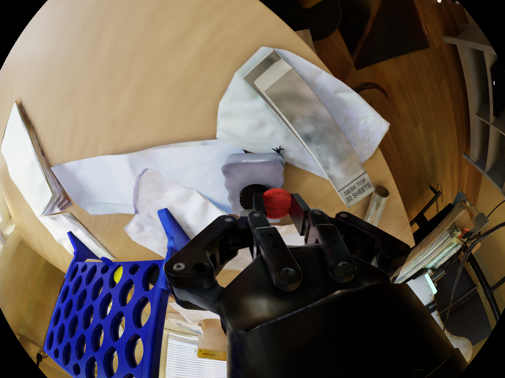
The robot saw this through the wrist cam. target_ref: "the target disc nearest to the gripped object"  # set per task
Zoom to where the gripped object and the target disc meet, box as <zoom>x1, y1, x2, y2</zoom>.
<zoom>220, 120, 340, 240</zoom>
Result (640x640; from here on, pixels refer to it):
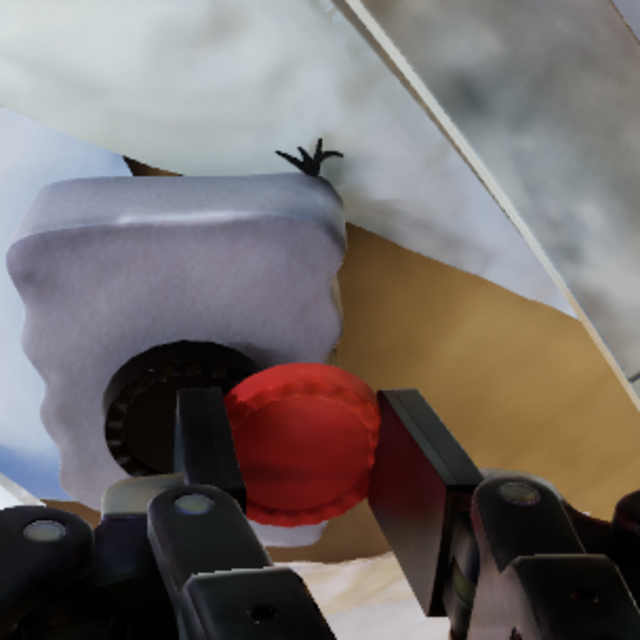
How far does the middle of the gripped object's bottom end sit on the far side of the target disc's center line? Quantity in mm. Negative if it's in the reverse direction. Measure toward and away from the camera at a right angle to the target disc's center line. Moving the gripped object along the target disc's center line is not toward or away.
-0.5
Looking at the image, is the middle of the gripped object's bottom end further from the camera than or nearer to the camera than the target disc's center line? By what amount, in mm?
nearer, 0.5 mm
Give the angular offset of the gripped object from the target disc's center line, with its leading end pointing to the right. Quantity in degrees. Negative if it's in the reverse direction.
-2.1
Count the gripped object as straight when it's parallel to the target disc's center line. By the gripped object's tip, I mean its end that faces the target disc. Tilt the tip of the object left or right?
Right
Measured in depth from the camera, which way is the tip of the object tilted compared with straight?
Away from the camera
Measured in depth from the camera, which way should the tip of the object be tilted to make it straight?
Toward the camera
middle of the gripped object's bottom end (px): (297, 436)
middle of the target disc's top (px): (193, 432)
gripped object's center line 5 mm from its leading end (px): (301, 454)
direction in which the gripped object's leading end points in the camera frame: [-0.06, -0.55, 0.83]
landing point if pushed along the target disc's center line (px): (293, 417)
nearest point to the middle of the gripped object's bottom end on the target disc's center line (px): (195, 452)
